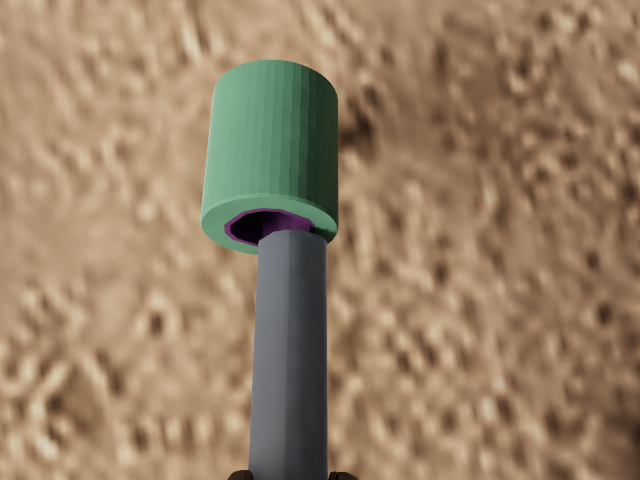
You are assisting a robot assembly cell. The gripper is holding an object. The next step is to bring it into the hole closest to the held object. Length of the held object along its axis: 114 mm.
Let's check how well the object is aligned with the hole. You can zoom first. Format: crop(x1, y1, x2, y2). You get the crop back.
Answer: crop(60, 100, 440, 480)
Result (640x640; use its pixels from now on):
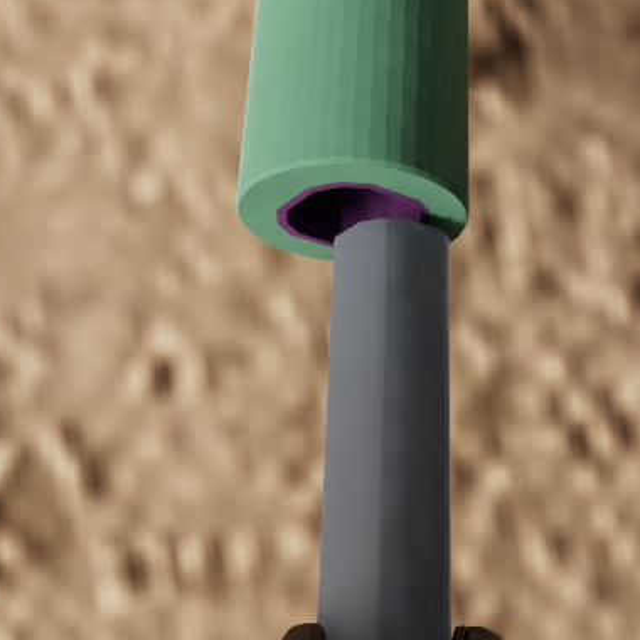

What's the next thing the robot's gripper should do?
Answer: Shift the object 4.2 mm left and 2.7 mm to the near side. Then slide it straight in.

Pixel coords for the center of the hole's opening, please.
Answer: [353, 218]

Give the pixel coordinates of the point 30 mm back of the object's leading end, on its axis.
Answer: [385, 529]

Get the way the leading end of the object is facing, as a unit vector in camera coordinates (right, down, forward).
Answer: [0.00, -0.91, 0.41]

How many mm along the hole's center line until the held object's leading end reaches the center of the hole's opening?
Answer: 1.4 mm

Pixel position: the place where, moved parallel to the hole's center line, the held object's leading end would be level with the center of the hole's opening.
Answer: [391, 230]

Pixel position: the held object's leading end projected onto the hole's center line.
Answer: [352, 230]
